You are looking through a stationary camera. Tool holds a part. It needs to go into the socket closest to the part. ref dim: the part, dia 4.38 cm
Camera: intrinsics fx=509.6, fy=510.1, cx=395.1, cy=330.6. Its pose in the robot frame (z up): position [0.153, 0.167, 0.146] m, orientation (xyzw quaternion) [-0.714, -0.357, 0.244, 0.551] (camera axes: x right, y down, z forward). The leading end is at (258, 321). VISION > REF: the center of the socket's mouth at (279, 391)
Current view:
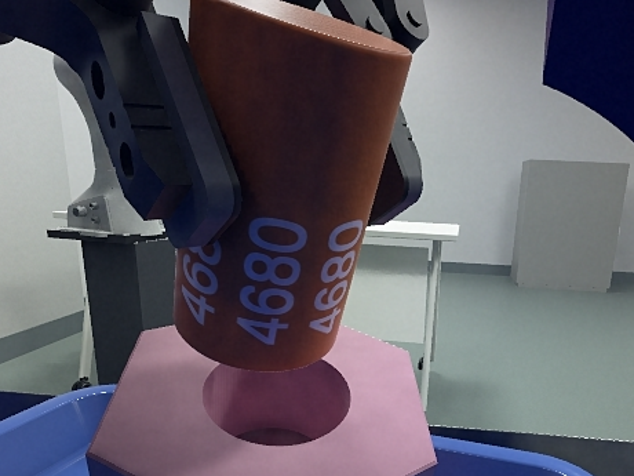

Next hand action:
Tilt the part's tail end 5° left, pivoting on its leading end. Shift the part 7.3 mm right. Then guide it straight in.
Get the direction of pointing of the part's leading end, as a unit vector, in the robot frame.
[-0.38, 0.00, -0.93]
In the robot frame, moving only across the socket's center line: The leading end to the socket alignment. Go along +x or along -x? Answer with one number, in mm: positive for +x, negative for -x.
3.6
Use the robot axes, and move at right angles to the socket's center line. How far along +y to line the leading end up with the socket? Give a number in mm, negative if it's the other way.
6.3
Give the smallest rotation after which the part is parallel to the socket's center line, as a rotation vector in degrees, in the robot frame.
[4, -3, -2]
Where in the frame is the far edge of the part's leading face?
(263, 281)
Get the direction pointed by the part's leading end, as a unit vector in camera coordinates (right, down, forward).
[-0.28, 0.80, 0.53]
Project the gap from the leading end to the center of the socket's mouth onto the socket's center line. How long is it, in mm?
25.1 mm
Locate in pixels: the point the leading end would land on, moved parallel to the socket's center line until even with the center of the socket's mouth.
(254, 389)
